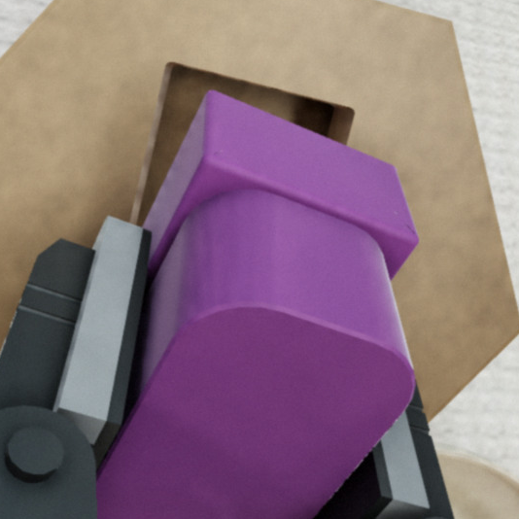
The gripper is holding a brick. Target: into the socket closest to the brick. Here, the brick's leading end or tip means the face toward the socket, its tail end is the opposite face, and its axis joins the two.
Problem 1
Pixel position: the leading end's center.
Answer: (219, 282)
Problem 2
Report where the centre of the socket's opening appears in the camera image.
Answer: (219, 261)
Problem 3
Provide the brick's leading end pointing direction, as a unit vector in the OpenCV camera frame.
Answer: [-0.04, -0.57, 0.82]
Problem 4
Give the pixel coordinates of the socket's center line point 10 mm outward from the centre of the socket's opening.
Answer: (219, 275)
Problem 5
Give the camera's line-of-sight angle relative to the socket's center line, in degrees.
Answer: 13°
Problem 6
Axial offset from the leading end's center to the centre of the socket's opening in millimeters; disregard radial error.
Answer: Hard to tell from nearly end-on: roughly 8 to 23 mm. A side view would help.
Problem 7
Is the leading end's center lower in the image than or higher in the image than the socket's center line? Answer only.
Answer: Higher
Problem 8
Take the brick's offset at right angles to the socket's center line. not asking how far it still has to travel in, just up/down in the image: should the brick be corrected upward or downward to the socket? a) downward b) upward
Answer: a
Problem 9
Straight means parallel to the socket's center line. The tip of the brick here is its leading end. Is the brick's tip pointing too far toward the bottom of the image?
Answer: No
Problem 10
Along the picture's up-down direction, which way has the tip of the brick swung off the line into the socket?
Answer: Upward
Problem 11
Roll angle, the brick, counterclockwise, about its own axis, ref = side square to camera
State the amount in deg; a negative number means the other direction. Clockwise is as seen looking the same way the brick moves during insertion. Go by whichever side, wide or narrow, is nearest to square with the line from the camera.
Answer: -23
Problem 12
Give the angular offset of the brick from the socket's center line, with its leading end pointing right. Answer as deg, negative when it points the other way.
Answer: 2
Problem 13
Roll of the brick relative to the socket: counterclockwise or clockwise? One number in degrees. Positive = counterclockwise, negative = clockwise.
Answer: -10
